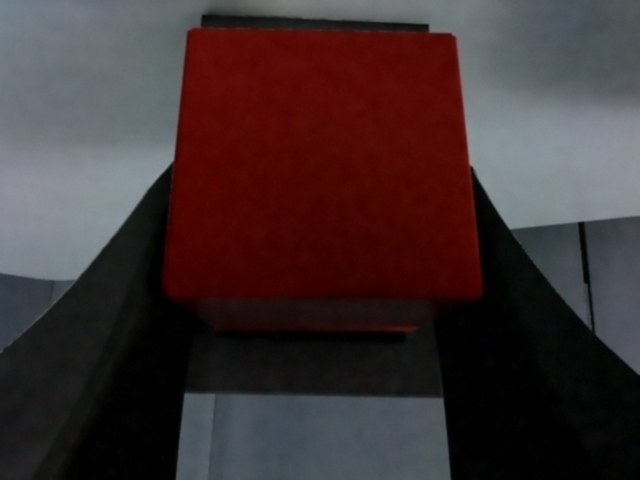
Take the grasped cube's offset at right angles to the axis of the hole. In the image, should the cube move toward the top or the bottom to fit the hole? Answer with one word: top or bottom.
bottom
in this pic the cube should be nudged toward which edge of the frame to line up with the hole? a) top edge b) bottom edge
b
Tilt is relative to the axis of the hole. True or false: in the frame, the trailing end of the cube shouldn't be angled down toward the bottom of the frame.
False
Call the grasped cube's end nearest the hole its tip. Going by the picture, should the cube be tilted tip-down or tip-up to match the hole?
tip-up
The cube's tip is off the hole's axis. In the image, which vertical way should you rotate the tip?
Up
